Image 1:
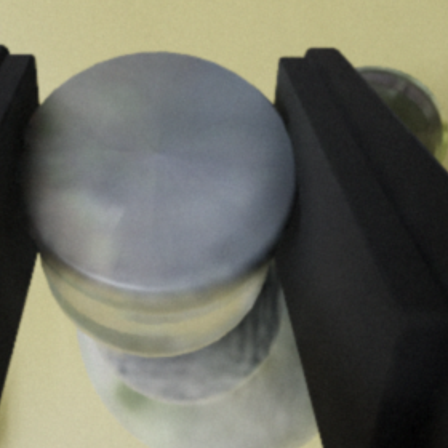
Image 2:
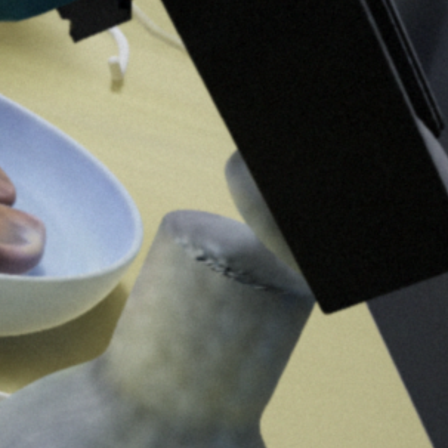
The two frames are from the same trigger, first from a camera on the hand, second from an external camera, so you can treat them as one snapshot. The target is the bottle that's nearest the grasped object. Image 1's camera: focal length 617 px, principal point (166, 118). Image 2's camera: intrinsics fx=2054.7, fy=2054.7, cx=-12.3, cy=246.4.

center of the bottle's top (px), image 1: (182, 295)
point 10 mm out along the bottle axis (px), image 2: (267, 196)
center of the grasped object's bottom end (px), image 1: (155, 243)
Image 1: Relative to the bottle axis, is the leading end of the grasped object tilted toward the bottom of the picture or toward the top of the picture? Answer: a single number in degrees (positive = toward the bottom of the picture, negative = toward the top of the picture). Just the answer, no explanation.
16
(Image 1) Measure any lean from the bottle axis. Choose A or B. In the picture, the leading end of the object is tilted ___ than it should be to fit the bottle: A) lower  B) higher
A
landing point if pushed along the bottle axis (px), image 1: (163, 248)
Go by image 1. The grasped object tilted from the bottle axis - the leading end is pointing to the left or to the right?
left
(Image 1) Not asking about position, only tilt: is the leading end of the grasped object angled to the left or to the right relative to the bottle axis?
left
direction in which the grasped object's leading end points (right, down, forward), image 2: [-0.58, 0.66, 0.48]
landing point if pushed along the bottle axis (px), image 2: (276, 258)
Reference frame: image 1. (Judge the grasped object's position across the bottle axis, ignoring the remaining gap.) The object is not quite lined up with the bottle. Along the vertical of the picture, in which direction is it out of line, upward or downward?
Upward
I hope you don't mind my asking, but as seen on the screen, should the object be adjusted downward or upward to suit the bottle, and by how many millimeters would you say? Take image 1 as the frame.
Downward, 6 mm
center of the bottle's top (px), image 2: (242, 252)
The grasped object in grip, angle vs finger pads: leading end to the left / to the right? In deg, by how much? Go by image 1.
0°
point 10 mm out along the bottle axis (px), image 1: (171, 291)
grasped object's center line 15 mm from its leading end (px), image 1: (157, 188)
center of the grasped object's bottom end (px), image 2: (291, 225)
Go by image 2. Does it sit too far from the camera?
Yes.
